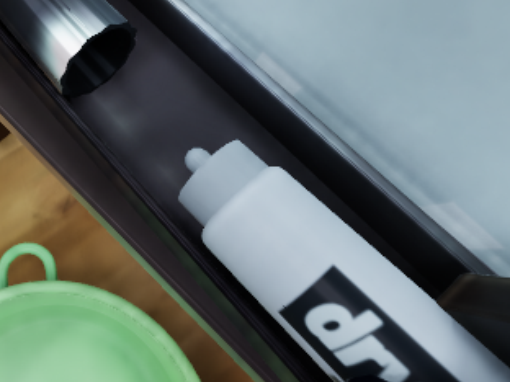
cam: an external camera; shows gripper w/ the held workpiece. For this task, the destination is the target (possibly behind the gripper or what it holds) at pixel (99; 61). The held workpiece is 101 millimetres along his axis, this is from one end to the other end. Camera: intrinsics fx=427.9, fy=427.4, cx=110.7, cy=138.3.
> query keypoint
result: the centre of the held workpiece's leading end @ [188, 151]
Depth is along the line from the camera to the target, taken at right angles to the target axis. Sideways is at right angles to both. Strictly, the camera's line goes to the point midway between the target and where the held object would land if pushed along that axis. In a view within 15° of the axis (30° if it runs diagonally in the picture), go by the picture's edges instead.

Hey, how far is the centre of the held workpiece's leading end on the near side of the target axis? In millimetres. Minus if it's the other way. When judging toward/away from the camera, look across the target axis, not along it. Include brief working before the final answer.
Leading end at [188, 151], target at [99, 61]
Gap along the axis ≈ 23.7 mm
Pushed straight in, it lands at [103, 62]
Its miss has a component of 3.8 px to the far side
Scale that way ≈ 2.35 px/mm
Offset = 3.8 / 2.35 = 1.6 mm
Answer: -1.6
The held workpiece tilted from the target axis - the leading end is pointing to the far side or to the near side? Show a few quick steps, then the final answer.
Leading end at [188, 151]
30 mm back along its center line: [332, 289]
If it were straight, that would be at [323, 292]
The difference has a component of 5.4 px to the near side
At about 1.75 px/mm, that's 5.4 / 1.75 = 3.1 mm
Its tail end leans asin(3.1 / 30) = 6° that way, so its leading end points to the far side
Answer: far side
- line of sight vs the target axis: 63°
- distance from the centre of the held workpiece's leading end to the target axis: 1.7 mm
